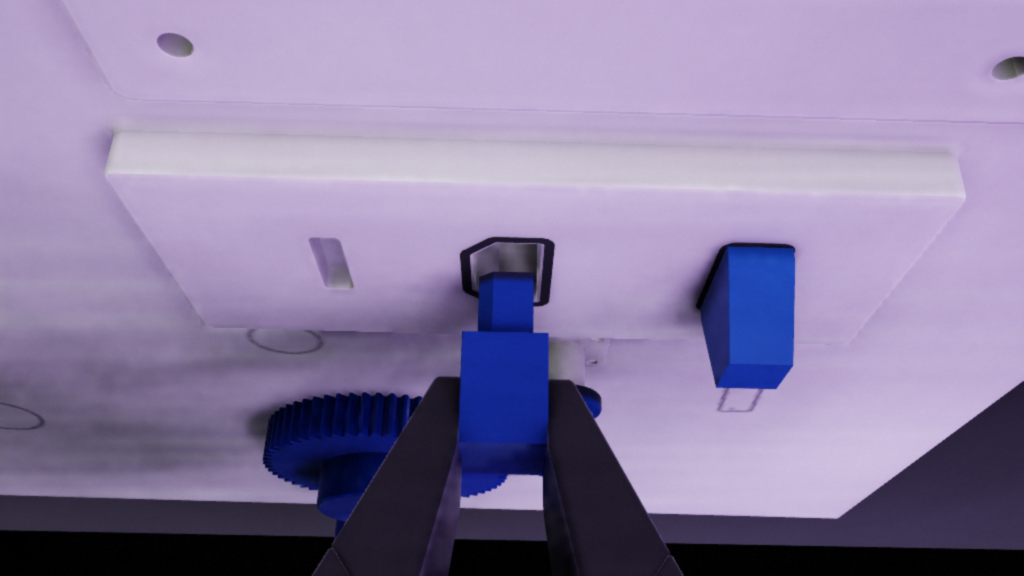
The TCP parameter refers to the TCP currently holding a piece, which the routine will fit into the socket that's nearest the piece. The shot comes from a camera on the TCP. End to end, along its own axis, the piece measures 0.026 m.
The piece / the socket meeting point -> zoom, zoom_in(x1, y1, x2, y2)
zoom_in(340, 190, 640, 490)
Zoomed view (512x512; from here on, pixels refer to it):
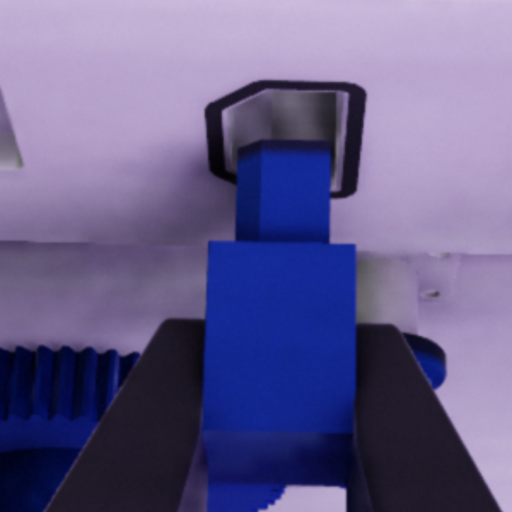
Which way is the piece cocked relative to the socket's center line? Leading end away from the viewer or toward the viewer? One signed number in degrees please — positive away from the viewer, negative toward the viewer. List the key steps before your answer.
If it were straight, the piece would be seen about 63° from end-on
It's seen about 68° from end-on
Its back end leans 68 - 63 = 5° away from the viewer, so its leading end points toward the viewer
=> -5
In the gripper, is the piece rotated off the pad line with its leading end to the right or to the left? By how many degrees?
0°
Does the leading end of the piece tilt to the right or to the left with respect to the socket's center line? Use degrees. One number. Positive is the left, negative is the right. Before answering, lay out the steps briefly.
Leading end at [283, 176]
20 mm back along its center line: [278, 391]
If it were straight, that would be at [276, 385]
The difference has a component of 2.4 px to the right
At about 11.67 px/mm, that's 2.4 / 11.67 = 0.2 mm
Its back end leans asin(0.2 / 20) = 1° that way, so its leading end points to the left
=> +1
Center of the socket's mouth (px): [284, 142]
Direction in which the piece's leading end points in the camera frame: [0.02, -0.92, 0.38]
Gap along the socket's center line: 3.4 mm
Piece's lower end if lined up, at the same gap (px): [283, 175]
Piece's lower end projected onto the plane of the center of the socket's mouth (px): [284, 143]
